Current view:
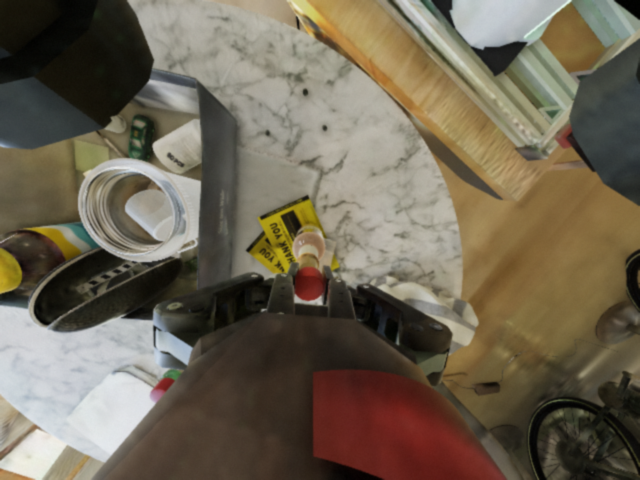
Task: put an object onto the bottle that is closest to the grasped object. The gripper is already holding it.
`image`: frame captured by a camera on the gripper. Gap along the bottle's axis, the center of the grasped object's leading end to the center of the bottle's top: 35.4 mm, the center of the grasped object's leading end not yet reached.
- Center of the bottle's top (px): (307, 270)

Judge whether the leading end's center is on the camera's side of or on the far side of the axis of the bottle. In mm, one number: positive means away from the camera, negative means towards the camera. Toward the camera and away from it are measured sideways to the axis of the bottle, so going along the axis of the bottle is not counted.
-7.1

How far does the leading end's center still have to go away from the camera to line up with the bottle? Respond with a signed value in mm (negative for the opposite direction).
7.1
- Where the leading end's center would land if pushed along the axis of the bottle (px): (309, 264)
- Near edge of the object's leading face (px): (309, 266)
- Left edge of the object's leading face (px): (295, 278)

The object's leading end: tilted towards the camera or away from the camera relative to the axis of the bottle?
Towards
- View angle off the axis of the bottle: 22°
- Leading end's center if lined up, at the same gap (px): (306, 286)
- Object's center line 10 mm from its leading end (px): (308, 285)
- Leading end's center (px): (309, 278)
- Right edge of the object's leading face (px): (322, 279)
